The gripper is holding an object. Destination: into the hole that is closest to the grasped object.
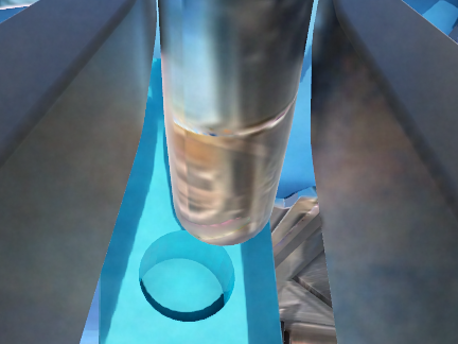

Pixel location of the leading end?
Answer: (223, 202)
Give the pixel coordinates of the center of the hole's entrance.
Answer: (187, 274)
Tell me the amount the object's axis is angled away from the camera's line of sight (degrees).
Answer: 23
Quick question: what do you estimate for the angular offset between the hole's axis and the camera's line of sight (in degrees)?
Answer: 21
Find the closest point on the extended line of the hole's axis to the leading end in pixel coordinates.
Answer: (203, 214)
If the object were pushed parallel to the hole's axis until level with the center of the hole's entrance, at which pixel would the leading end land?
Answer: (203, 264)
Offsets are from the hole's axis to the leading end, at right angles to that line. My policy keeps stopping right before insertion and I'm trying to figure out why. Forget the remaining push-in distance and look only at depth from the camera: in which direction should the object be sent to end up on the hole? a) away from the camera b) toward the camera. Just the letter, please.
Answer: b
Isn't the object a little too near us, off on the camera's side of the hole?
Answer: No
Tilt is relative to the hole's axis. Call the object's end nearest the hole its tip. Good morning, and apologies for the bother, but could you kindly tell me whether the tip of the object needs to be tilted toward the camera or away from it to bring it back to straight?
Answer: Toward
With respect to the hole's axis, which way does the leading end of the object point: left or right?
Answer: right
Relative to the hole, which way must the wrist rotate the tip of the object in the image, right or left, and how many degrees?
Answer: Left, 5 degrees
